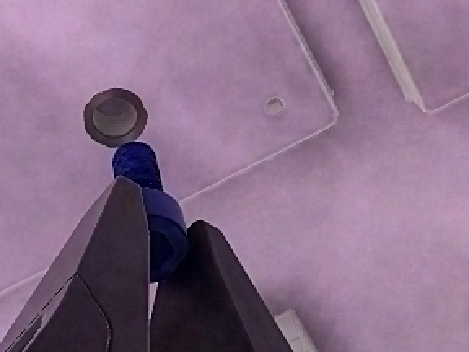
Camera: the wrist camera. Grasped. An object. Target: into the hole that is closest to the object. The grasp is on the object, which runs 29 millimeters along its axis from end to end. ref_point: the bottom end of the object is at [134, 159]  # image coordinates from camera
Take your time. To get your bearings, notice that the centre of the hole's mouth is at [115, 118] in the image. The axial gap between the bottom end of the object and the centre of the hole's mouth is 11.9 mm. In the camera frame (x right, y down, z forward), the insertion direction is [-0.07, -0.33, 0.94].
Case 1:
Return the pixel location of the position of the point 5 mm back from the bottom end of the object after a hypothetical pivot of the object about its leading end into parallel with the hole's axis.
[135, 173]
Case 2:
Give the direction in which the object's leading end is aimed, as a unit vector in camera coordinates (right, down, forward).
[-0.07, -0.33, 0.94]
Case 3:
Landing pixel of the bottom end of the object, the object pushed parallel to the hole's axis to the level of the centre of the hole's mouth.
[130, 129]
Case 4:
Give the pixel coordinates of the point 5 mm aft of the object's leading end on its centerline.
[136, 173]
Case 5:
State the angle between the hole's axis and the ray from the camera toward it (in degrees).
27°
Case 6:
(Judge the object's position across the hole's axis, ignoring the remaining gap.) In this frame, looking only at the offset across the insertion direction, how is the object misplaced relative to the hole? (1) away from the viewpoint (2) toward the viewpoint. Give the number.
1
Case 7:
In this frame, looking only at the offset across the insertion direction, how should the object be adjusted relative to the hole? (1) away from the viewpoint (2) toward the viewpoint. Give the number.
2
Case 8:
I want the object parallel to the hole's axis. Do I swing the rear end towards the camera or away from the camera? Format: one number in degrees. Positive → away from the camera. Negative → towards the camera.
0
